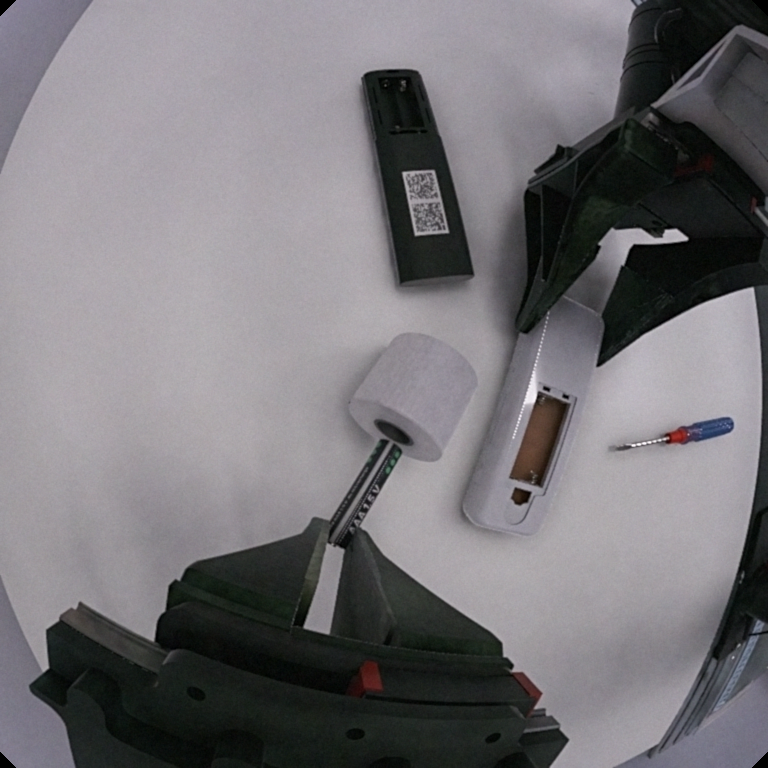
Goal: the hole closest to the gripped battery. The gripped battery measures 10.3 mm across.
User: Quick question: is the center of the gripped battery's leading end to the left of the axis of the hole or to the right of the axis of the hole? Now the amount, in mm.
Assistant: 1.9 mm right

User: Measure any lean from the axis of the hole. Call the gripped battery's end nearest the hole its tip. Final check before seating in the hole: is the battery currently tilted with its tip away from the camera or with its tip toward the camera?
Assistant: It is tilted with its tip 3° away from the camera.

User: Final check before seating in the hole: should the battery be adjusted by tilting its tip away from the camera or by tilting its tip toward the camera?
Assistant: It should be adjusted by tilting its tip 3° toward the camera.

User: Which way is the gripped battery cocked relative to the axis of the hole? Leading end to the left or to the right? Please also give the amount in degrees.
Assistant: 1° left

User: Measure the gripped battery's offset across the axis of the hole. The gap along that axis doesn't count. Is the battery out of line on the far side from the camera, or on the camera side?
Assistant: On the far side from the camera, 5.3 mm.

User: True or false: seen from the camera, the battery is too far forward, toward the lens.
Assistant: False

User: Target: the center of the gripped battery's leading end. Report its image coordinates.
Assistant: (391, 445)

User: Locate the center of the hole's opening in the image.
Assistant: (393, 432)

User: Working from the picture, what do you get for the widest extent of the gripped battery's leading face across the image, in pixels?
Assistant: 27

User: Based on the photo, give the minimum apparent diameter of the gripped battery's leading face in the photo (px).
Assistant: 9

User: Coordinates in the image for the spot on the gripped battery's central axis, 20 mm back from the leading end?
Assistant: (365, 489)

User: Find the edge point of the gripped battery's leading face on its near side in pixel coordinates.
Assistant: (394, 441)

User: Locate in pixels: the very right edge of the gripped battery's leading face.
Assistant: (403, 452)

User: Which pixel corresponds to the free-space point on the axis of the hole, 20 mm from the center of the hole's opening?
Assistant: (365, 477)

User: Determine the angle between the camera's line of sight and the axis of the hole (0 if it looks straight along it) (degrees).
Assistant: 71

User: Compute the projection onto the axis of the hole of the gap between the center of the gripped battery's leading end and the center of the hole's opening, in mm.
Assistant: 3.0

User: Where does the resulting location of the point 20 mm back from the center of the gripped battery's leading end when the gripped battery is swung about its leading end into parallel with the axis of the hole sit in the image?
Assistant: (364, 489)

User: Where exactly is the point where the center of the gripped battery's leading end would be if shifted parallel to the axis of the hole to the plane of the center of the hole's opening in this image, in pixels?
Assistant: (395, 439)

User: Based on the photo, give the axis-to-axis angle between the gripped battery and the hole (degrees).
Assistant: 3
